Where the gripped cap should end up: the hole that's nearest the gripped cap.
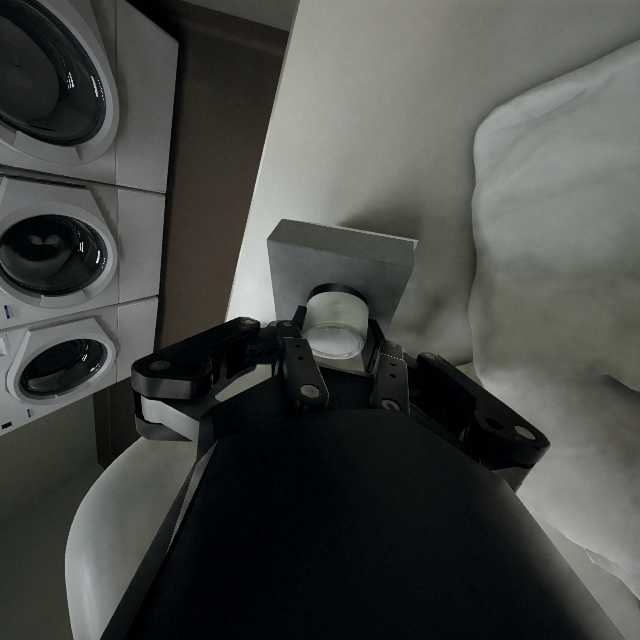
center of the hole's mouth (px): [337, 307]
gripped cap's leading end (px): [336, 312]
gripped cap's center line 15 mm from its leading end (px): [334, 329]
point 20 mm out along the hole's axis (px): [331, 328]
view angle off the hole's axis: 46°
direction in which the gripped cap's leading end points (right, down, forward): [0.13, -0.79, 0.59]
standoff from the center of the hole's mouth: 4.4 mm
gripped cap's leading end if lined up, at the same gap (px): [336, 312]
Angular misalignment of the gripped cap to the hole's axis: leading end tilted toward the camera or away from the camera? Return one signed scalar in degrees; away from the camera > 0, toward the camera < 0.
-4
